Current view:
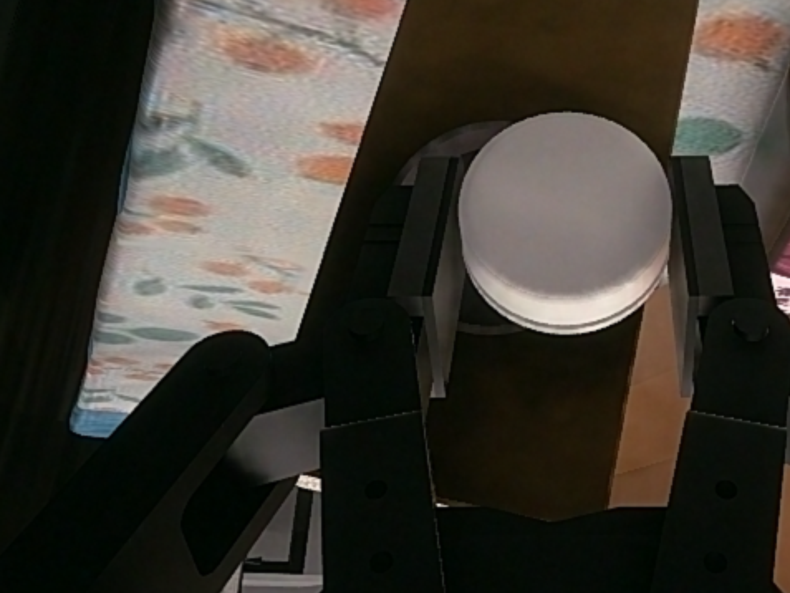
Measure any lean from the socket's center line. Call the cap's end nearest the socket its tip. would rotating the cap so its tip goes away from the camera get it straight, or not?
yes
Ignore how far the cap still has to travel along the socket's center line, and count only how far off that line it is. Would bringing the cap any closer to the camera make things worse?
Yes
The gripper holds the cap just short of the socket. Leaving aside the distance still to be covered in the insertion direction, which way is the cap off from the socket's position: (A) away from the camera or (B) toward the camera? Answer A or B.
B
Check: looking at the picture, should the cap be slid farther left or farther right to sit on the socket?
Farther left
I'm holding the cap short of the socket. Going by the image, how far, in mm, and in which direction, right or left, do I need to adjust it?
12.8 mm, left
